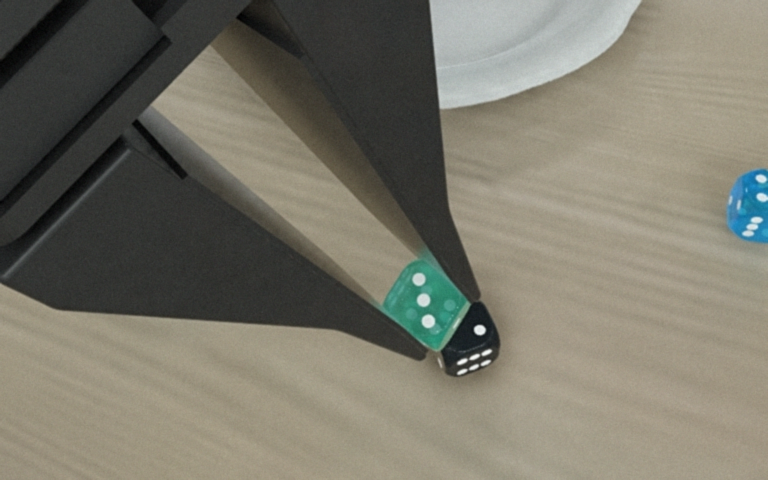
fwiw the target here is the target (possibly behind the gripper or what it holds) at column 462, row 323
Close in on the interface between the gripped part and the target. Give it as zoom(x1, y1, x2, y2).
zoom(330, 210, 550, 430)
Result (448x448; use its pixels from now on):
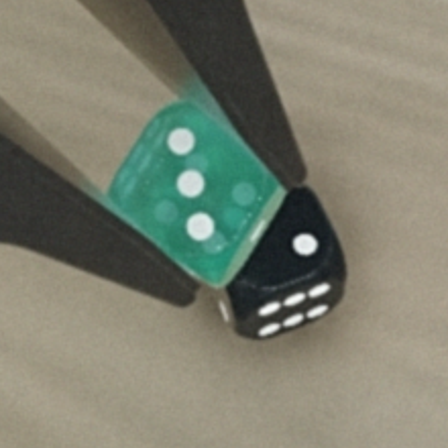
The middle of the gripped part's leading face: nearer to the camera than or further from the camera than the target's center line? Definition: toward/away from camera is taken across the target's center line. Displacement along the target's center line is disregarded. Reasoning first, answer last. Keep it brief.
Bottom at [204, 202], target at [269, 231]
Gap along the axis ≈ 11.0 mm
Pushed straight on, it lands at [208, 248]
Its miss has a component of 16.5 px nearer to the camera
Scale that way ≈ 8.11 px/mm
Offset = 16.5 / 8.11 = 2.0 mm
So: Nearer
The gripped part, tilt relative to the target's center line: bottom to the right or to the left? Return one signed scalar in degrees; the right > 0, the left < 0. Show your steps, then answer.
Bottom at [204, 202]
10 mm back along its center line: [195, 189]
If it were straight, that would be at [201, 156]
The difference has a component of 7.0 px to the left
At about 10.17 px/mm, that's 7.0 / 10.17 = 0.7 mm
Its tail end leans asin(0.7 / 10) = 4° that way, so its bottom points to the right
So: 4
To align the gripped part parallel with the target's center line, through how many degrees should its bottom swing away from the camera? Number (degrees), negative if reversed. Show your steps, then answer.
If it were straight, the gripped part would be seen about 28° from end-on
It's seen about 9° from end-on
Its tail end leans 28 - 9 = 19° nearer to the camera, so its bottom points further from the camera
So: -19
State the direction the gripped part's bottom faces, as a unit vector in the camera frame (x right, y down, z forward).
[0.16, 0.23, 0.96]
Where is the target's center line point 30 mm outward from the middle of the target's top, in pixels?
[271, 88]
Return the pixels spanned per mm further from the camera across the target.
8.1
